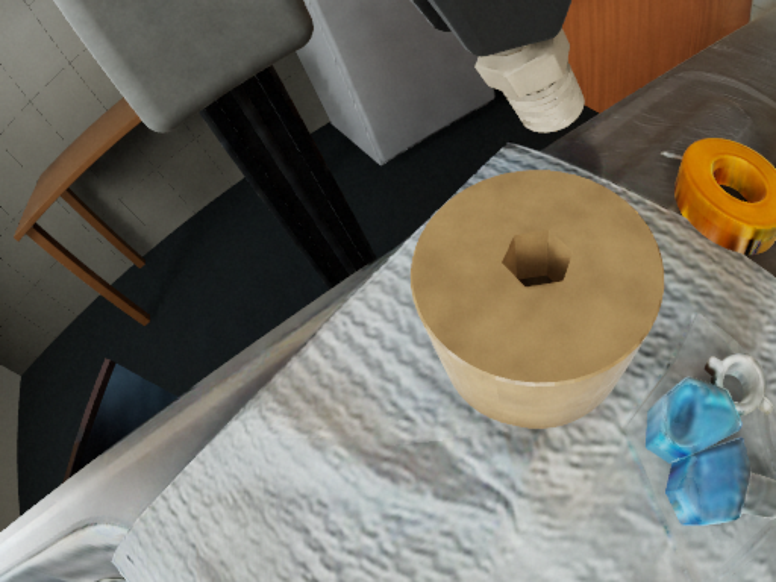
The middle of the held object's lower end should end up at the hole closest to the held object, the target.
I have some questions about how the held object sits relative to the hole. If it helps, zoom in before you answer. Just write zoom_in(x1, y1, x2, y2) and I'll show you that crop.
zoom_in(340, 0, 760, 420)
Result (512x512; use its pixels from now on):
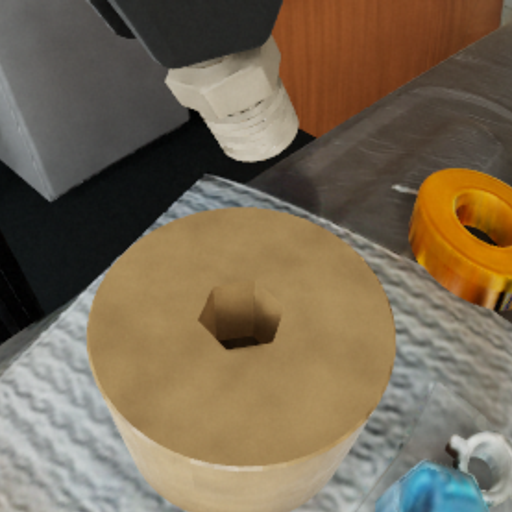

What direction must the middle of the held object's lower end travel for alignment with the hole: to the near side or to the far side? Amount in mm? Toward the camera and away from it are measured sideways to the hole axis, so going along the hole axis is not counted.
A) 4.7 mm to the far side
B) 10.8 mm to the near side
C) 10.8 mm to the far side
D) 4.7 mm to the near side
B

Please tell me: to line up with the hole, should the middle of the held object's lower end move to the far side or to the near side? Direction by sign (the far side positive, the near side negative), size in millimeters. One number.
-10.8

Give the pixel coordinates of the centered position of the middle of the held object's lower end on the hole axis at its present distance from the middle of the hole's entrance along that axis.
[238, 173]

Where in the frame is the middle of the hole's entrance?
[241, 313]

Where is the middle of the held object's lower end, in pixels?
[259, 132]

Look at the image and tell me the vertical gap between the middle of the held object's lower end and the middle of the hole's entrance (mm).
33.9

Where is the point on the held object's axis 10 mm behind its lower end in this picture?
[235, 87]

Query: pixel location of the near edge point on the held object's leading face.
[264, 162]

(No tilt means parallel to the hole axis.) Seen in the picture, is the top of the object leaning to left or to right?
left

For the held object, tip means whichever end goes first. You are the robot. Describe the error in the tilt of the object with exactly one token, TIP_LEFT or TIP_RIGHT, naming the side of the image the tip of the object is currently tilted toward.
TIP_RIGHT

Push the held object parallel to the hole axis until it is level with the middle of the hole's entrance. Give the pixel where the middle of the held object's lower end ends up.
[260, 272]

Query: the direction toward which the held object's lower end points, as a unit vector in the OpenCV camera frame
[0.62, 0.35, 0.71]

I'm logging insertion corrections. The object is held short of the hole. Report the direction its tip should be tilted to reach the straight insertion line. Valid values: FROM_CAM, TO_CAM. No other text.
TO_CAM
